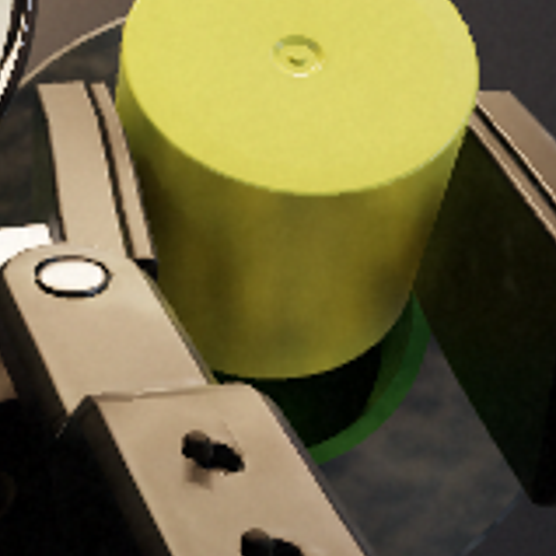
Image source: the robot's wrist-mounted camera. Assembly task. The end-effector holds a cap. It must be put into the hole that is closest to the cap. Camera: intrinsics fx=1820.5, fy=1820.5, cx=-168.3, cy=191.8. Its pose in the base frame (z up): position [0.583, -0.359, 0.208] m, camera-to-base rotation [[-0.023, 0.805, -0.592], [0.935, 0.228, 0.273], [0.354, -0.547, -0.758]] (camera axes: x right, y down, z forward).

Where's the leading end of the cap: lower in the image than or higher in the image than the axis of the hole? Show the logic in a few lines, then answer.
Leading end at (255, 246), hole at (245, 294)
Gap along the axis ≈ 10.7 mm
Pushed straight in, it lands at (244, 271)
Its miss has a component of 22.1 px up in the image
Scale that way ≈ 9.43 px/mm
Offset = 22.1 / 9.43 = 2.3 mm
Answer: Higher
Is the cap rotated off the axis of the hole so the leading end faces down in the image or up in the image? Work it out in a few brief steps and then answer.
Leading end at (255, 246)
20 mm back along its center line: (283, 120)
If it were straight, that would be at (281, 189)
The difference has a component of 72.7 px up in the image
At about 10.83 px/mm, that's 72.7 / 10.83 = 6.7 mm
Its tail end leans asin(6.7 / 20) = 20° that way, so its leading end points down in the image
Answer: Down
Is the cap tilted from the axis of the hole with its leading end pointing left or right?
Left
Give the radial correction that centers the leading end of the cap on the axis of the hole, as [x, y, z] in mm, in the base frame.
[2.2, 0.4, -0.7]
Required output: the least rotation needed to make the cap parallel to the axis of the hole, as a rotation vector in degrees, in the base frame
[2, 18, 8]
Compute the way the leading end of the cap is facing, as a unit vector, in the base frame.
[-0.01, 0.41, -0.91]
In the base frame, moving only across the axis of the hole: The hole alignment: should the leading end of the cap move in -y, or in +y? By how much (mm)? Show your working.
Move right ≈ 0.0 mm, along [0.01, 0.89, 0.45]
Move down in the image ≈ 2.3 mm, along [0.94, 0.14, -0.31]
y: 0.0 × 0.89 + 2.3 × 0.14 = 0.3 mm
Answer: +y, 0.3 mm
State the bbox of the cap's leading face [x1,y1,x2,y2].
[100, 124, 413, 379]
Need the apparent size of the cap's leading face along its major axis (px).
315 px
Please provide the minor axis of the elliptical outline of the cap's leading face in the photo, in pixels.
251 px
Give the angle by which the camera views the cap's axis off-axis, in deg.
35°
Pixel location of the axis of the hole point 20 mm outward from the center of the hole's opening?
(268, 245)
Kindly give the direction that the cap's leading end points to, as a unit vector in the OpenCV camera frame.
[0.06, 0.58, 0.81]
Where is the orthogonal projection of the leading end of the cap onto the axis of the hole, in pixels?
(257, 269)
